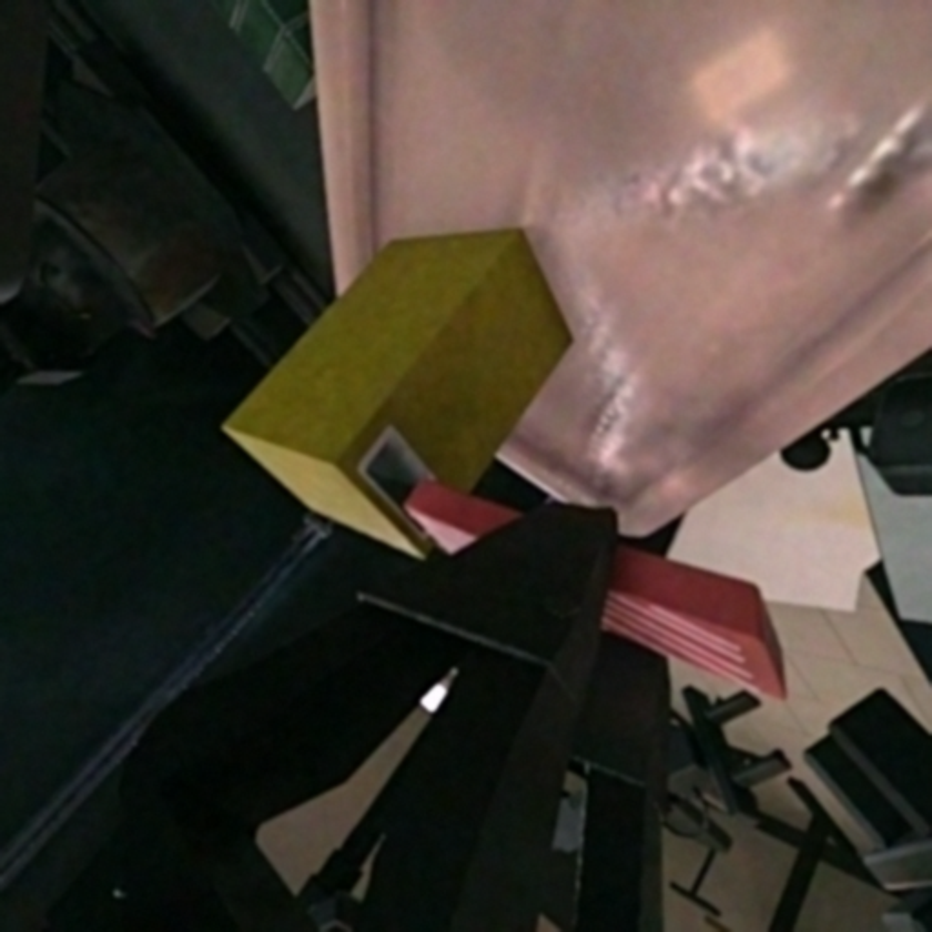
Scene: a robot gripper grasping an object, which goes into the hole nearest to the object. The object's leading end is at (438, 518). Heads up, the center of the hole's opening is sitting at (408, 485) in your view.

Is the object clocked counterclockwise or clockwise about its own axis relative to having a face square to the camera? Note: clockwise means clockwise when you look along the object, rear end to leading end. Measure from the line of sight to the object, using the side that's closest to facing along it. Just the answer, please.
Clockwise
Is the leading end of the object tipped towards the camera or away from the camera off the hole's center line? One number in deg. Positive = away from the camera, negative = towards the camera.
1
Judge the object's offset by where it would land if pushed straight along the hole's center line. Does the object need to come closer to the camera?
Yes.
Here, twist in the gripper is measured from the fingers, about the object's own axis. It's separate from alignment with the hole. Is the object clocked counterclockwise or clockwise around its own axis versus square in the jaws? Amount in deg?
Counterclockwise, 7 deg
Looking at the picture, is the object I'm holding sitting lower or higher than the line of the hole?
lower
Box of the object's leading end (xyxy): [400, 475, 472, 558]
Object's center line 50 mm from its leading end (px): (618, 588)
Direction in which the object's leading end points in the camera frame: [-0.69, -0.20, 0.69]
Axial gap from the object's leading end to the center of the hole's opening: 8.7 mm
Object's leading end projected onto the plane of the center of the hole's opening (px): (415, 510)
